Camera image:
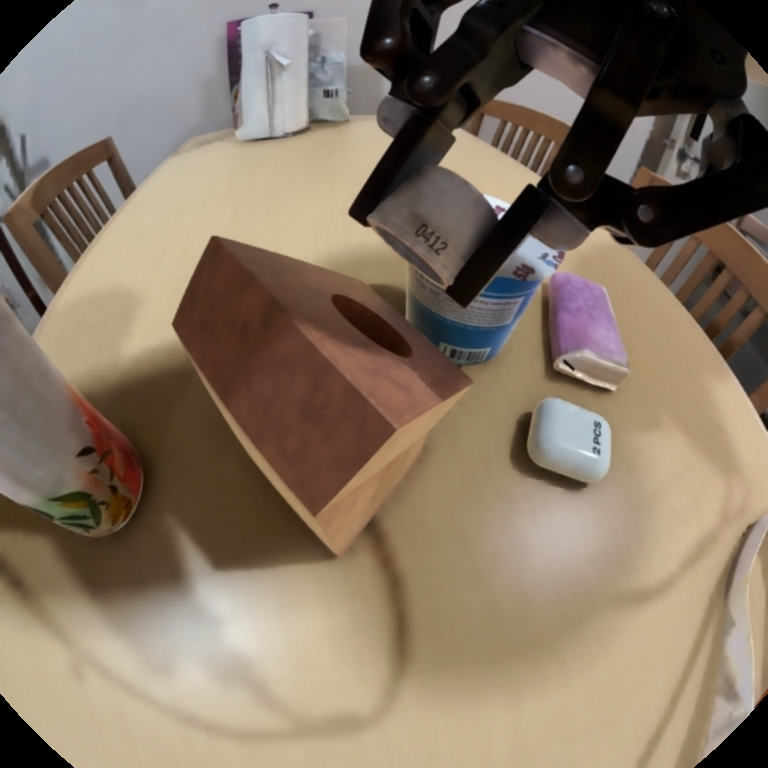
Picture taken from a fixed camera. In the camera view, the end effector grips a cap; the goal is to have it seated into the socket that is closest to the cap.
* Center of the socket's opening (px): x=373, y=324
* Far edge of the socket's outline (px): x=379, y=315
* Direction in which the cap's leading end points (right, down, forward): [-0.65, 0.73, 0.20]
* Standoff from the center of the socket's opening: 24.9 mm
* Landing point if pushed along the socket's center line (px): x=358, y=323

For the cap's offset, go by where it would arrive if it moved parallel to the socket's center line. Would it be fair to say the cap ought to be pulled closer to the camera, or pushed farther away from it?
pushed

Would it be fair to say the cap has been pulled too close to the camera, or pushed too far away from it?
pulled

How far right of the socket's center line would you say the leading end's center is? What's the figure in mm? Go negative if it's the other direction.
-4.0

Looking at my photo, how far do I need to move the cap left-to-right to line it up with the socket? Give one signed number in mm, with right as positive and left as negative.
+4.0 mm

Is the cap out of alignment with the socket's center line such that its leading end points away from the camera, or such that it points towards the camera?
Towards

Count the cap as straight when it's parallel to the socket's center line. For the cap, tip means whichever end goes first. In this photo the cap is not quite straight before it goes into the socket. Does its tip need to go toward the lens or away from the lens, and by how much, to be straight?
Away from the lens, 9°
